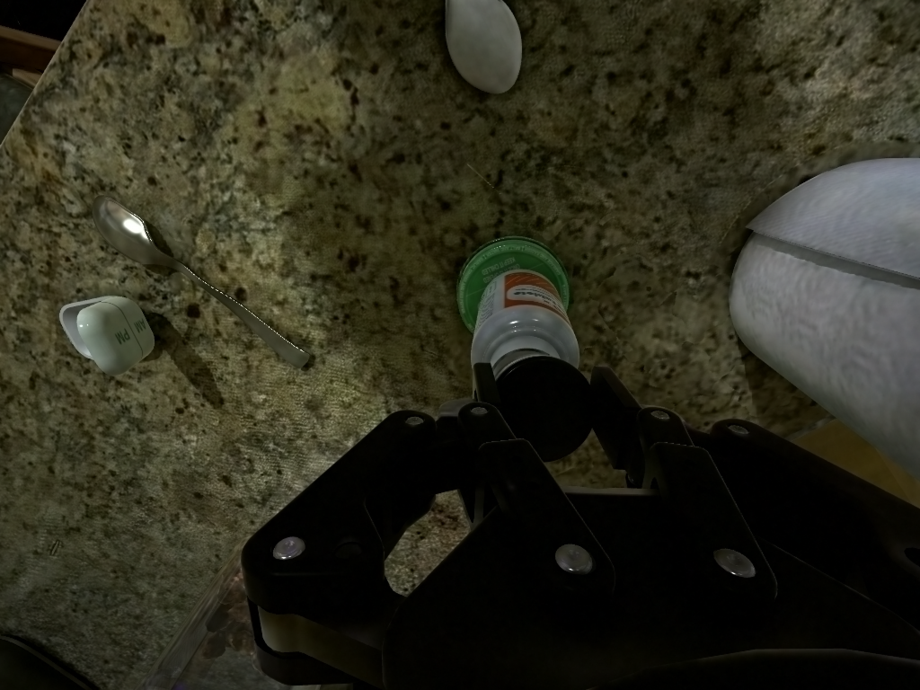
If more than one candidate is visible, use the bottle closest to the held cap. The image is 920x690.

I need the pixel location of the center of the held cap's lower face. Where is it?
(535, 402)
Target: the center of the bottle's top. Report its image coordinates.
(526, 383)
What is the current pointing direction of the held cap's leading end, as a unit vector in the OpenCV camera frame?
[0.00, -0.06, 1.00]
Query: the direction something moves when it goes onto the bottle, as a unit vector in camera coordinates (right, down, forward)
[0.10, -0.39, 0.92]
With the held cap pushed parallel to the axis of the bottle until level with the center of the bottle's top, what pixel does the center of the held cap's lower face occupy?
(534, 392)
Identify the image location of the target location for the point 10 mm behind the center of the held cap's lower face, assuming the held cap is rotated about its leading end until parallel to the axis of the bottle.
(537, 416)
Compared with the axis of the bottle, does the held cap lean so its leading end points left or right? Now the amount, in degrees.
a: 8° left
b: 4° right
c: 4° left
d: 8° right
a
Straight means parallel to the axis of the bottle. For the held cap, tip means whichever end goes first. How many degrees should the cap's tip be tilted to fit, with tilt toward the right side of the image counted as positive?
8°
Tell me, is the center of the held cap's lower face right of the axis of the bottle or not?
Yes
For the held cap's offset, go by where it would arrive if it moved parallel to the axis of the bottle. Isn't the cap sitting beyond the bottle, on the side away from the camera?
Yes
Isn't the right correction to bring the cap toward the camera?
Yes
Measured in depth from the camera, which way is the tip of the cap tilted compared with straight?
Away from the camera
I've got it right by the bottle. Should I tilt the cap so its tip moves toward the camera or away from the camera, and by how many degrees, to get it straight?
Tip toward the camera, 18°
